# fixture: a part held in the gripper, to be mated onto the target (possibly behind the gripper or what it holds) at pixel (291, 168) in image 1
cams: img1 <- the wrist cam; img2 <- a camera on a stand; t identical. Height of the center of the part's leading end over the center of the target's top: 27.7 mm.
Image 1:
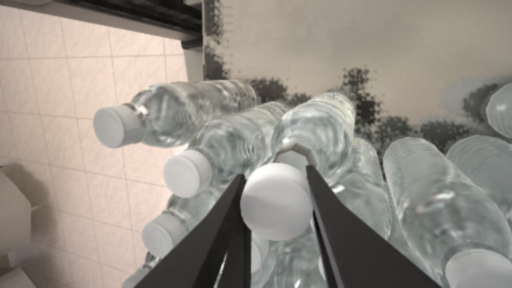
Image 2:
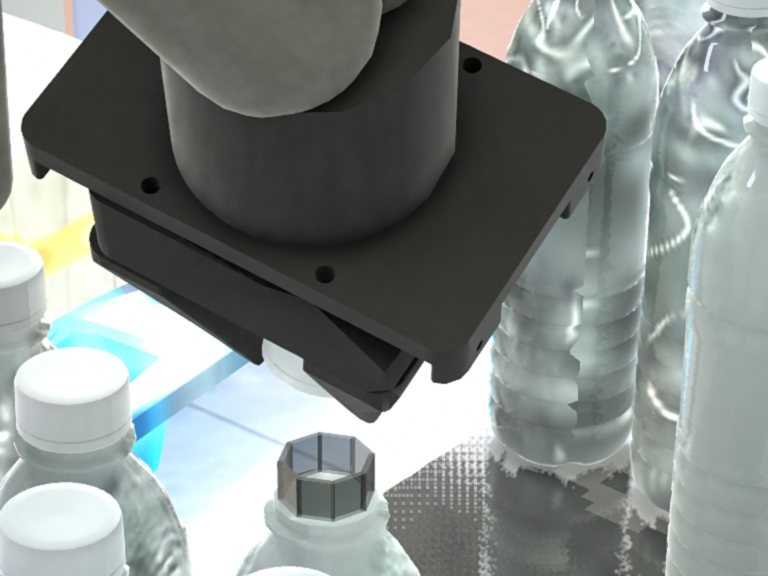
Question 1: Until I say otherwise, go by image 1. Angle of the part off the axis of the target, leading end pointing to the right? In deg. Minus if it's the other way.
-13

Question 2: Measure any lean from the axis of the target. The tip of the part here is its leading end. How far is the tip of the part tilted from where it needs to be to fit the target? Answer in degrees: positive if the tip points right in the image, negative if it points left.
-13°

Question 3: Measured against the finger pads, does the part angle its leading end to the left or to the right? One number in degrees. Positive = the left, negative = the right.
-2

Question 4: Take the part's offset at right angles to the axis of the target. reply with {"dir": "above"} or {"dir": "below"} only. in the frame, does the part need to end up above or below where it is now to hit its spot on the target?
{"dir": "above"}

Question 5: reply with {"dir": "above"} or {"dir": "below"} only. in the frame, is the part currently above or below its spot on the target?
{"dir": "below"}

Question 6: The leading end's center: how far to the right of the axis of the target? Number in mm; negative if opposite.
0

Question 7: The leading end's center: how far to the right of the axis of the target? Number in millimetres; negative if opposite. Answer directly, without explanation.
0

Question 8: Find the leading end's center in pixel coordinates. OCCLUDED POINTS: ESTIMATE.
(277, 193)

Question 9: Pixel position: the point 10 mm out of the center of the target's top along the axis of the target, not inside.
(287, 175)

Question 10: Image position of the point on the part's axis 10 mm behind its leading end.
(276, 205)

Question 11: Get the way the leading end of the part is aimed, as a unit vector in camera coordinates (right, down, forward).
[0.13, -0.27, 0.95]

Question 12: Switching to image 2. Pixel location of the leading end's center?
(322, 358)

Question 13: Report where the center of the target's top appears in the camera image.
(326, 457)

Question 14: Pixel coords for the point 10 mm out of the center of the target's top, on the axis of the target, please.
(326, 421)

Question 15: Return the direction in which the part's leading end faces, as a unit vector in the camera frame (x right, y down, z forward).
[-0.18, 0.78, 0.60]

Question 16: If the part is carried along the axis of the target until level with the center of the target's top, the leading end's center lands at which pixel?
(322, 460)

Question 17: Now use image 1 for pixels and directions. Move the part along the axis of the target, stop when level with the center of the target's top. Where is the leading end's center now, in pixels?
(292, 171)

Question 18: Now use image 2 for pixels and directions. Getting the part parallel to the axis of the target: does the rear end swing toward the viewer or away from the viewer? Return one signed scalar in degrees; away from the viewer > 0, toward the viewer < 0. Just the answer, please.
9
